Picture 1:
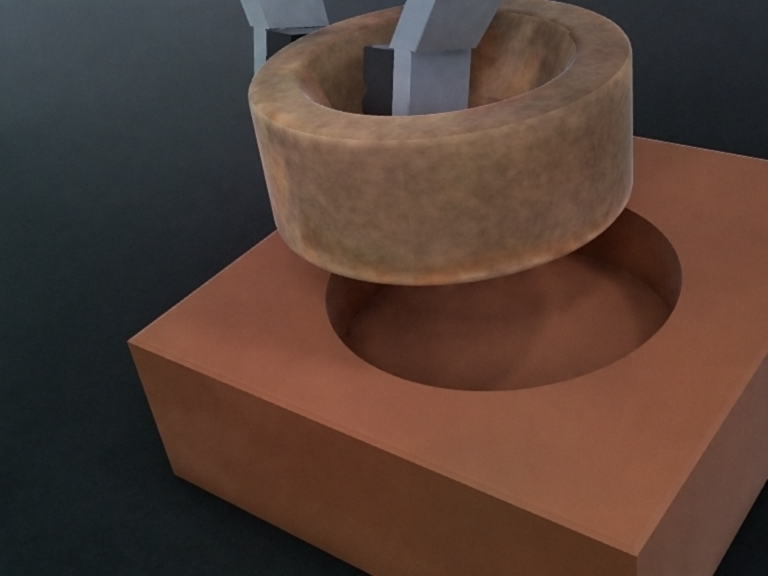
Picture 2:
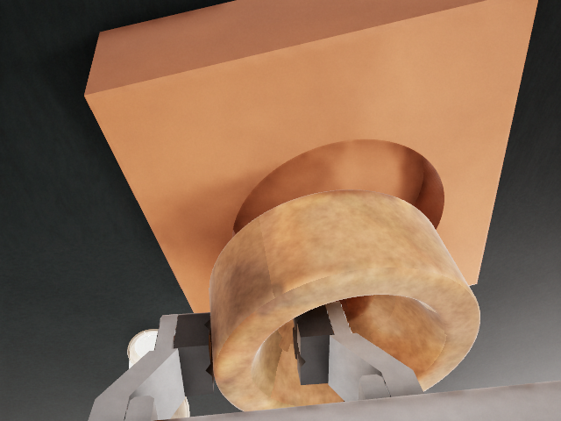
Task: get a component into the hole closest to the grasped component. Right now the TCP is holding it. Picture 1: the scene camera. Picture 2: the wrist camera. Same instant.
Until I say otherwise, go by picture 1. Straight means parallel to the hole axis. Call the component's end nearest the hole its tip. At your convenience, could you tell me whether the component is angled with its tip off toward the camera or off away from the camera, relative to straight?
Toward
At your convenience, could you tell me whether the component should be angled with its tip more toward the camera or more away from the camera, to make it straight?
Away
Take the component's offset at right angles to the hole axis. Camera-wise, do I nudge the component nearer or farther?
nearer
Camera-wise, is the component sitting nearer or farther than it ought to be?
farther
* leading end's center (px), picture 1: [450, 192]
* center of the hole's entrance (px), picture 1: [499, 275]
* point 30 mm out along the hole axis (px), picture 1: [488, 157]
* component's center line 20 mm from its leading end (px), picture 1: [441, 108]
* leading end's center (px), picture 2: [325, 278]
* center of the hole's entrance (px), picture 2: [340, 230]
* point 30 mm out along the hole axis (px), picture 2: [365, 295]
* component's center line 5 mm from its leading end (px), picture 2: [329, 290]
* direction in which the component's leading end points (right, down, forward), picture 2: [-0.16, -0.65, 0.75]
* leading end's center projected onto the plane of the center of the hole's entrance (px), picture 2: [312, 238]
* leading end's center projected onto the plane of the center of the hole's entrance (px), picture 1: [459, 265]
